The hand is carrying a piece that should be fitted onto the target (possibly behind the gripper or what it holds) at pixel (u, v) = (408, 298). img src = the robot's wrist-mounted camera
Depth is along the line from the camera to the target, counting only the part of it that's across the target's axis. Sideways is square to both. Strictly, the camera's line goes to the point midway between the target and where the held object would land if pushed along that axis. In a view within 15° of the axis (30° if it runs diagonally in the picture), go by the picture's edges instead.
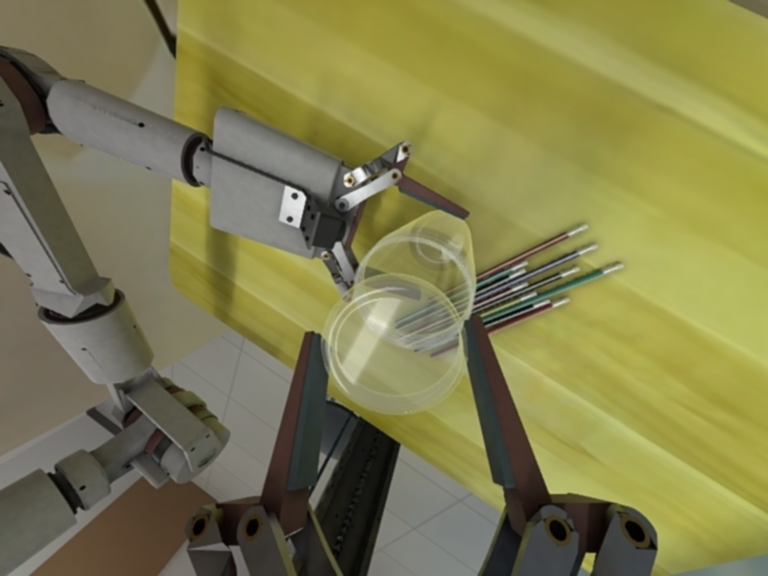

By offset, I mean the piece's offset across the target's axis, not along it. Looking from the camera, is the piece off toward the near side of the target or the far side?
Far side
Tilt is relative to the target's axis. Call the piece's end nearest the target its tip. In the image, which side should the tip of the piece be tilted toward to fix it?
Right
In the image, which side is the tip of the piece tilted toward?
Left
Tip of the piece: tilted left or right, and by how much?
Left by 7.5°
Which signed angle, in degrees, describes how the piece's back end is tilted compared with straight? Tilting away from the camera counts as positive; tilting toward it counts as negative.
-12.0°
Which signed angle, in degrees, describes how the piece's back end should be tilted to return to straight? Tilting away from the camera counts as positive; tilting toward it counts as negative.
+12.0°
